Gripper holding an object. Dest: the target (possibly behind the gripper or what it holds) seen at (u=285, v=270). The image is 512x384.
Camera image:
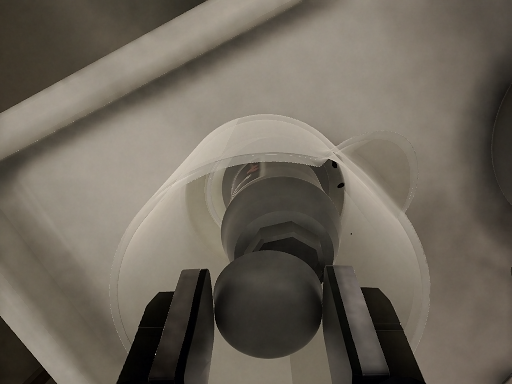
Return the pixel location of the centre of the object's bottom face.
(267, 297)
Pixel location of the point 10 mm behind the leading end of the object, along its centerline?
(268, 321)
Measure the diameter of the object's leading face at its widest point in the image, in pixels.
109 px
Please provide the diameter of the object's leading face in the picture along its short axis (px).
90 px
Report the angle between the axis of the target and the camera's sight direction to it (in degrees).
30°
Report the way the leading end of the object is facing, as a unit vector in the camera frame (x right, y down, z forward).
[0.01, -0.39, 0.92]
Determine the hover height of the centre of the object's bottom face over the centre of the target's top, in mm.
6.5 mm
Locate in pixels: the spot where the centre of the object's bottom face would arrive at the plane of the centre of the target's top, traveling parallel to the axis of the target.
(267, 284)
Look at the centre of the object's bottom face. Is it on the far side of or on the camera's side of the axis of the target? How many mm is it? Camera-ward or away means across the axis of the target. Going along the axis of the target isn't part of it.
far side, 4.3 mm
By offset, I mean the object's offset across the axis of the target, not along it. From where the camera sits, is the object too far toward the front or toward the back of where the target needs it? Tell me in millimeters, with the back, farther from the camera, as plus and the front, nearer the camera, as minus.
+4.3 mm
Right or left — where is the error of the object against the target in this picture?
Left
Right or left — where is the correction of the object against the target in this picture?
Right
